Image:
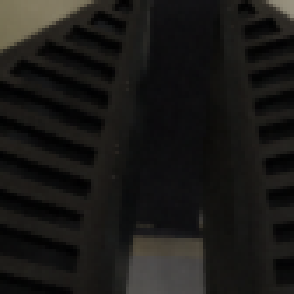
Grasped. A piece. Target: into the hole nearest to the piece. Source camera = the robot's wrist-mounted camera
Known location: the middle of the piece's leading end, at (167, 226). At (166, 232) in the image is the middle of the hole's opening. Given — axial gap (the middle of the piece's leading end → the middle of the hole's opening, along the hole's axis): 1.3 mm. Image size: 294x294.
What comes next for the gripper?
Swing the piece's back end 3.6 degrees nearer to the camera, pivoting on its leading end. Roll it 10.7 degrees anticlockwise, as seen from its back end. Then slide it straight in.
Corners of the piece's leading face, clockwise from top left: (137, 219), (200, 228), (199, 233), (135, 223)
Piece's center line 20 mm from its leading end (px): (177, 102)
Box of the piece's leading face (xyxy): [135, 219, 200, 233]
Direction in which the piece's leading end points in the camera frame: [-0.02, 0.90, 0.43]
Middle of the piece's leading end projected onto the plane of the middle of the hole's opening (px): (167, 233)
